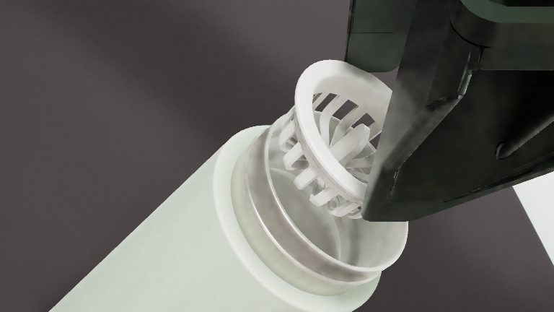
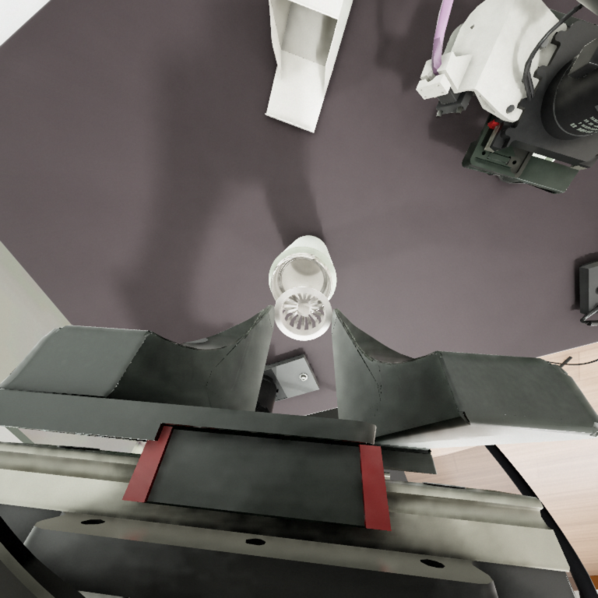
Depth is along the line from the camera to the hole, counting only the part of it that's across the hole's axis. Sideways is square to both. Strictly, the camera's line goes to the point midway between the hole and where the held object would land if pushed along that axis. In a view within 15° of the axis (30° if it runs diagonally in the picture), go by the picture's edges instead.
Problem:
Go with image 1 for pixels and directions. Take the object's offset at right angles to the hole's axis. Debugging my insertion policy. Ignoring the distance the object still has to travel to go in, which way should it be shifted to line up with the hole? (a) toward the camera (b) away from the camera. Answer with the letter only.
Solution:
b
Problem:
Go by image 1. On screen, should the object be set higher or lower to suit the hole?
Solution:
lower
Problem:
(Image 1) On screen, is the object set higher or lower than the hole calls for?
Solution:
higher
